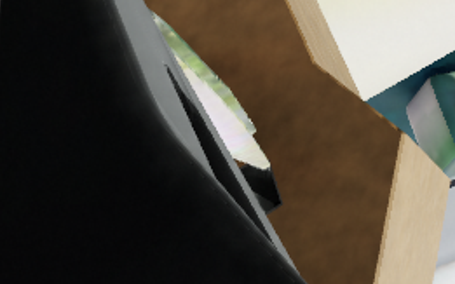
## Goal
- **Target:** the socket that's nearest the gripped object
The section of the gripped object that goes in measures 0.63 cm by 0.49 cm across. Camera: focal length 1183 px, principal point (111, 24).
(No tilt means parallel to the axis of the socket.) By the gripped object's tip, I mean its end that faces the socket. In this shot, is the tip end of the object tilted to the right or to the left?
It's tilted to the left.
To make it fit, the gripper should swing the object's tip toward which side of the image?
Right
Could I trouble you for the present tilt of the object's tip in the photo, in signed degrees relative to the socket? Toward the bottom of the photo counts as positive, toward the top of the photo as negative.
-7°
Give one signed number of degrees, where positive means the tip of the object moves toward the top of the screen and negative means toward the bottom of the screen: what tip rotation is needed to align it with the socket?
-7
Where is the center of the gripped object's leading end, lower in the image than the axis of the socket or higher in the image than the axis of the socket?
Higher
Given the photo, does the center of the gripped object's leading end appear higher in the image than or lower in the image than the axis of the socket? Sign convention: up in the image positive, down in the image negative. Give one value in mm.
4
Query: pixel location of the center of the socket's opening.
(254, 190)
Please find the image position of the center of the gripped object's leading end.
(258, 147)
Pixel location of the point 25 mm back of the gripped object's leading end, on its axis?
(221, 122)
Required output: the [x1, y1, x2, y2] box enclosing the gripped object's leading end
[246, 126, 271, 169]
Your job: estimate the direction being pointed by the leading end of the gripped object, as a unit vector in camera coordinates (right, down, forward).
[0.30, 0.23, 0.93]
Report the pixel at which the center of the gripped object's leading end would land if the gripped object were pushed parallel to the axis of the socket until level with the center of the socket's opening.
(279, 161)
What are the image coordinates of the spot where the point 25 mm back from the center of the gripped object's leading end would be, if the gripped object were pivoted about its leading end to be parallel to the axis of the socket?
(192, 102)
